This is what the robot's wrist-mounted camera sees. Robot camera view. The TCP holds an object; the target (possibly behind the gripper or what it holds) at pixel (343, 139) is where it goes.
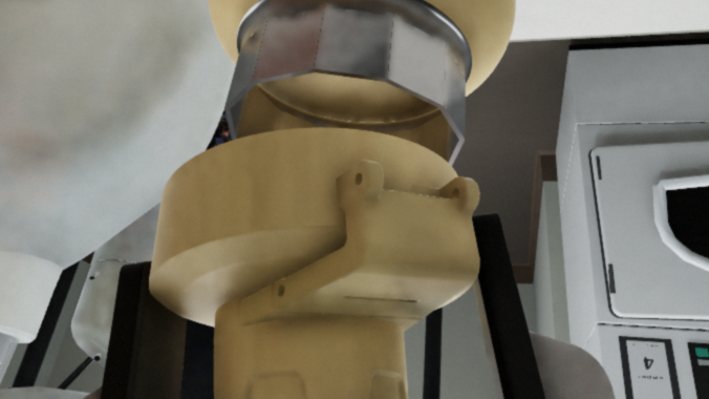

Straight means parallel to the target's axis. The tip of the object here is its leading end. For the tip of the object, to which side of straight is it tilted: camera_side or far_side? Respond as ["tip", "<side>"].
["tip", "far_side"]
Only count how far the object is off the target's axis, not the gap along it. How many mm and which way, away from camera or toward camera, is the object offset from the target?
5.3 mm toward the camera.
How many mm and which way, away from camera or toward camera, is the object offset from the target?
5.3 mm toward the camera.
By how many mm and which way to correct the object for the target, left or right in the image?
4.6 mm right
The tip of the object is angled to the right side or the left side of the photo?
It is angled to the left side.
